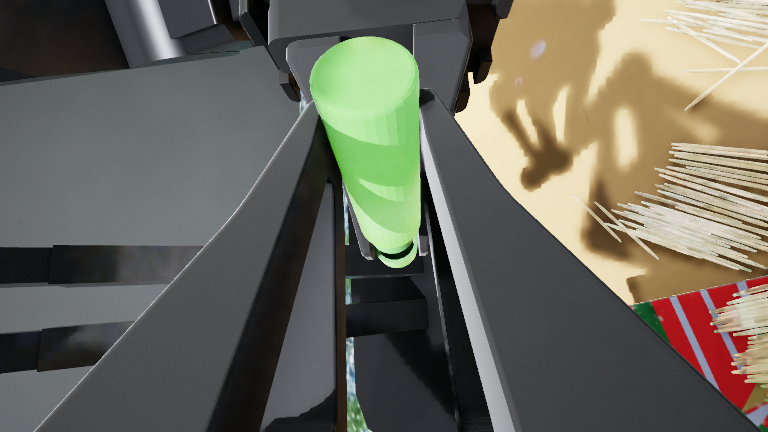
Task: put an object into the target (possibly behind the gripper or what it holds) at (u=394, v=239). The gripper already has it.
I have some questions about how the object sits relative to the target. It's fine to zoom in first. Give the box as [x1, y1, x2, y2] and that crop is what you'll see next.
[300, 150, 460, 310]
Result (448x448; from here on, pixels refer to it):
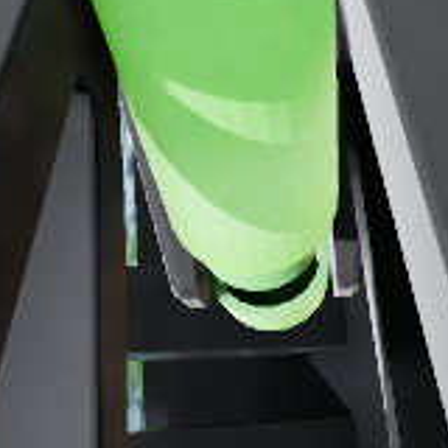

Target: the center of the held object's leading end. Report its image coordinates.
(258,232)

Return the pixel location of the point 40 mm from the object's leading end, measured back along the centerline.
(224,44)

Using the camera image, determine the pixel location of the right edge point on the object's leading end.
(320,231)

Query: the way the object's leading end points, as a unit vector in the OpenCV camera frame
[0.09, 0.44, 0.89]

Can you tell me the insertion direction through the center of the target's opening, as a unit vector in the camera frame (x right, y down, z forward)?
[0.07, 0.22, 0.97]

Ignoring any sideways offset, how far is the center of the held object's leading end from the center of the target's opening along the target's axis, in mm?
Unclear when looking along the axis: probably 20 to 36 mm. A look from the side would help.

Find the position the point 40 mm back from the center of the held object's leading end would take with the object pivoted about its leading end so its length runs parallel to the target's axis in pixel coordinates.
(234,148)

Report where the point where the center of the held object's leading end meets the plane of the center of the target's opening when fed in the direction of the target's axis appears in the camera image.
(267,264)

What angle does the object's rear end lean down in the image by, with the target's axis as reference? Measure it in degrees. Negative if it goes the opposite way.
-14

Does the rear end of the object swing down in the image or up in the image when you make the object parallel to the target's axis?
down

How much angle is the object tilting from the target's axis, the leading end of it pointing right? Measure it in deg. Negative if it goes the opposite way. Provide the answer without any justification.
1

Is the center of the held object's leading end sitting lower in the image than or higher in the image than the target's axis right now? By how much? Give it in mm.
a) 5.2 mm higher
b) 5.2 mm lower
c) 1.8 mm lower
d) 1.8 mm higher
c
